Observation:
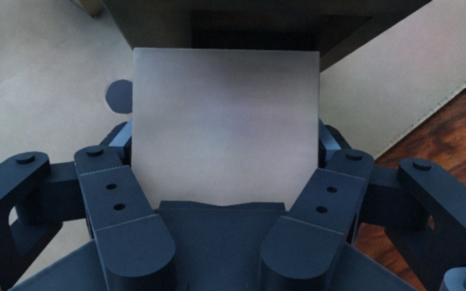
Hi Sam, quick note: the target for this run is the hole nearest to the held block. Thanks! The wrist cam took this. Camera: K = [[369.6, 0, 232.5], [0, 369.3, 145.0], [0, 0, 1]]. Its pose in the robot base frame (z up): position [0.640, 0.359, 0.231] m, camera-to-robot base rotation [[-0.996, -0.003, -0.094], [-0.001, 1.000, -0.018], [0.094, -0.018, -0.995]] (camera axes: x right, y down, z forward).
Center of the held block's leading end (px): x=227, y=69
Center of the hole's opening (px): x=266, y=41
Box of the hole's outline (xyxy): [189, 9, 374, 62]
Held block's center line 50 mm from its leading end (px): x=225, y=195
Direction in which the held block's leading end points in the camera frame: [0.02, -1.00, 0.00]
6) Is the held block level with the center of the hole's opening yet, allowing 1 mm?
No
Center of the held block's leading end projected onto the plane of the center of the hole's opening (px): x=227, y=41
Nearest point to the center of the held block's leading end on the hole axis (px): x=266, y=69
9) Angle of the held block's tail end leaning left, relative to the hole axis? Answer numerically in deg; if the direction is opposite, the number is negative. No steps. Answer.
+1
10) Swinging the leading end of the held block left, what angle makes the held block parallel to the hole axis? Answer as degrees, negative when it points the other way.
+1
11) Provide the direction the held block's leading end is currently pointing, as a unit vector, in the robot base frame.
[-0.02, -1.00, 0.02]
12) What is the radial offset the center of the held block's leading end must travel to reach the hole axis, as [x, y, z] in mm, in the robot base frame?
[-15.3, 0.0, 0.8]
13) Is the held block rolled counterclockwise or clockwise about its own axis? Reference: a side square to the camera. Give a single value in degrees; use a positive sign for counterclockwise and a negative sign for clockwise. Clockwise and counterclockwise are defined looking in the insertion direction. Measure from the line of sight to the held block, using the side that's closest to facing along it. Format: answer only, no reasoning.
+1
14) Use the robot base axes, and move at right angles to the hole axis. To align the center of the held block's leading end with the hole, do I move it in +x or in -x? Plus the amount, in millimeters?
-x, 15.3 mm
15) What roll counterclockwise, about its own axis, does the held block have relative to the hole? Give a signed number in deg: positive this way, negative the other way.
+5
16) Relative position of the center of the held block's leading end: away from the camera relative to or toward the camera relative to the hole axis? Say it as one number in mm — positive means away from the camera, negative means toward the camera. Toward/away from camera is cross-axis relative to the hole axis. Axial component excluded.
-1.3
